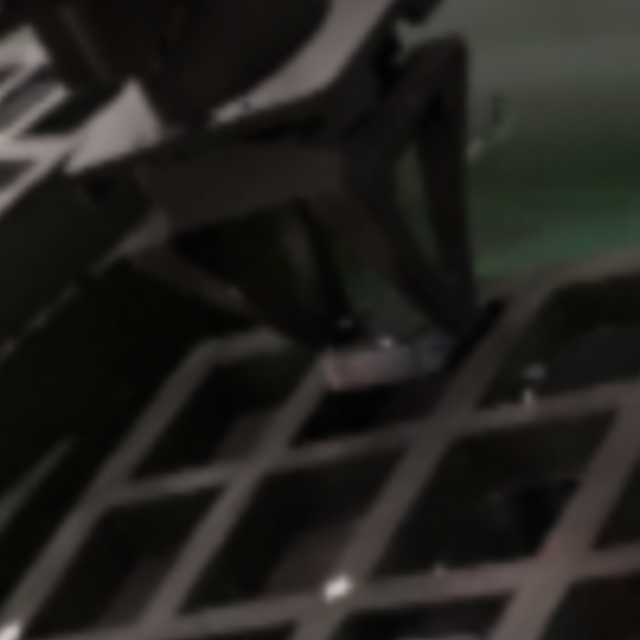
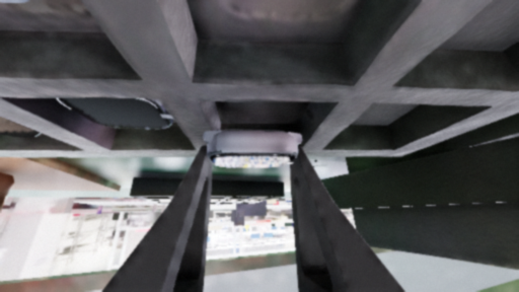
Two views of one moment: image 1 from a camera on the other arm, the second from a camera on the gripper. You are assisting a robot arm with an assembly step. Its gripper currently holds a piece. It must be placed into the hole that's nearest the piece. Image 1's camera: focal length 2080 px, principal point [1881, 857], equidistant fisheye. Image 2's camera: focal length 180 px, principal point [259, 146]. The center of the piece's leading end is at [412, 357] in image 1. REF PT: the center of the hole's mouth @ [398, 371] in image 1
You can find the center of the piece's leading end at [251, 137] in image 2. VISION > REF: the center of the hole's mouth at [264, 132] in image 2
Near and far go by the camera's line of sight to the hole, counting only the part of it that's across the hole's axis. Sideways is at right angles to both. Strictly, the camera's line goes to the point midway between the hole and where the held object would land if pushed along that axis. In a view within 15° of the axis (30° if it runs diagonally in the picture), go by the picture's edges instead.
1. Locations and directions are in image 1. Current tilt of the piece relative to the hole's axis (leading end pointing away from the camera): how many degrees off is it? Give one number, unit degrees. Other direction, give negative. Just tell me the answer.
-4

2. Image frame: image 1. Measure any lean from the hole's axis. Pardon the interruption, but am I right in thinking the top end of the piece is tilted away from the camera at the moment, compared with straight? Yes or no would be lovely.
Yes

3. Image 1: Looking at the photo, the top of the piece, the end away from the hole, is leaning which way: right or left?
right

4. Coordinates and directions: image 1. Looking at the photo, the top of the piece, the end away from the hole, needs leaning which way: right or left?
left
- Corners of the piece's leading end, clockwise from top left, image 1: [395, 336], [487, 319], [431, 379], [338, 395]
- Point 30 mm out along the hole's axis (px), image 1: [356, 287]
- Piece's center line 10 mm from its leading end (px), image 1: [400, 327]
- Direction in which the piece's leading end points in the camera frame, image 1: [0.04, 0.72, 0.70]
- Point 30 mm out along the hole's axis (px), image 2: [266, 186]
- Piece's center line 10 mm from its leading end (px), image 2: [252, 155]
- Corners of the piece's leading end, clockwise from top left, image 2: [213, 125], [294, 128], [278, 146], [218, 145]
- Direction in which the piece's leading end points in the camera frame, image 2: [-0.02, -0.96, 0.27]
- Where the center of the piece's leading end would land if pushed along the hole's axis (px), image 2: [251, 132]
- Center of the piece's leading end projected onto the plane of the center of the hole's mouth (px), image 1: [417, 365]
